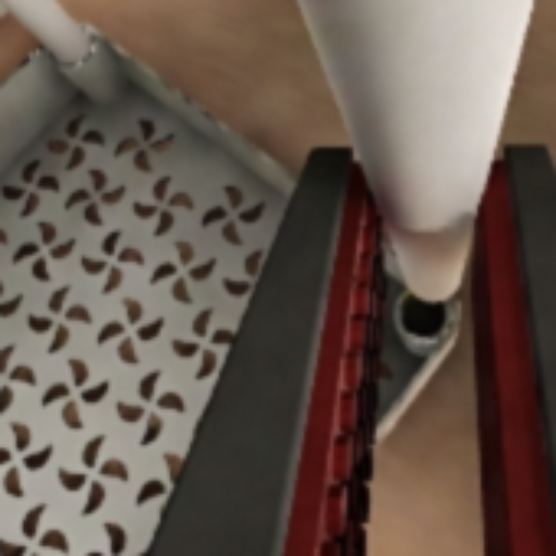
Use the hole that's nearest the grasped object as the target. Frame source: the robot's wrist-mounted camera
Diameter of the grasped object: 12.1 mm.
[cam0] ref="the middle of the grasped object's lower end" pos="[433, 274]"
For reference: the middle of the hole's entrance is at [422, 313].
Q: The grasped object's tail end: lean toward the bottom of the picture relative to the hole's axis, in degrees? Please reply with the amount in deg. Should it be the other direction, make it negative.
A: 7
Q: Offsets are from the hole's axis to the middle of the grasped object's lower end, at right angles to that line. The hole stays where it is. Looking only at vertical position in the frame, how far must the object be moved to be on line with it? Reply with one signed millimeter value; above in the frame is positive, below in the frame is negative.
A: -2 mm
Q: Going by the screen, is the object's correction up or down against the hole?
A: The correction is down on the screen.
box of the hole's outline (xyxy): [399, 291, 445, 336]
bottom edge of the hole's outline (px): [423, 337]
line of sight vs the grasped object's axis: 8°
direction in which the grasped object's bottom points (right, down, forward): [0.08, 0.24, 0.97]
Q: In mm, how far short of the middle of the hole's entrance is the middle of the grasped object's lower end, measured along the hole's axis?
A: Unclear from nearly end-on: probably 27 to 46 mm. A look from the side would settle it.
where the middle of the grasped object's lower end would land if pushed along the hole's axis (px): [437, 306]
